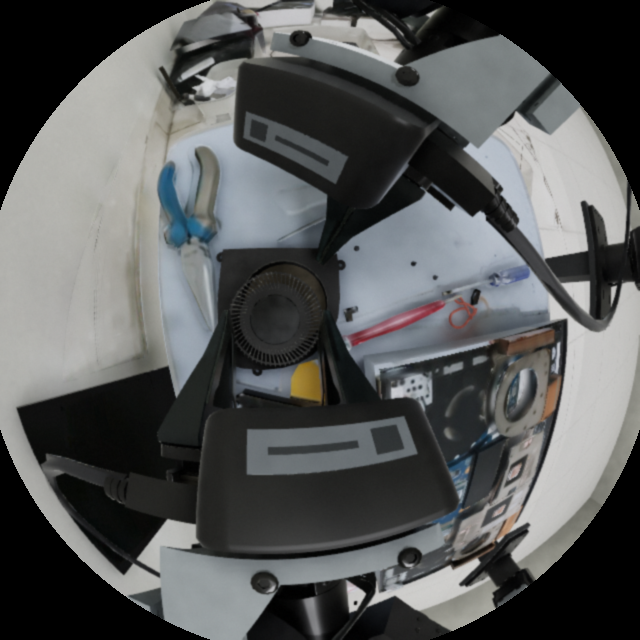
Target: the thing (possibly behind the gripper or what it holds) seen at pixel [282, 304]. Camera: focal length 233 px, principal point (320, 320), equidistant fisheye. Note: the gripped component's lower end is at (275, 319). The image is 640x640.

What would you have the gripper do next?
Swing the gripped component's tail end 6.2 deg to the left and 2.3 deg toward the top of the picture, pivoting on its leading end. Shift the gripped component 3 mm to the right and 9 mm toward the top of the picture. Then slide it straight in.
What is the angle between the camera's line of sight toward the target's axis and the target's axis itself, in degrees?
6.6 deg
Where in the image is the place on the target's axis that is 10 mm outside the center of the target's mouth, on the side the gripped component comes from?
(281, 304)
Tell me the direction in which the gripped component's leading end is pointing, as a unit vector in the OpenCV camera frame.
[-0.15, -0.09, 0.98]
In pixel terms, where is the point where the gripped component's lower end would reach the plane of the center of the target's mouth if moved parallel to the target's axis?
(278, 318)
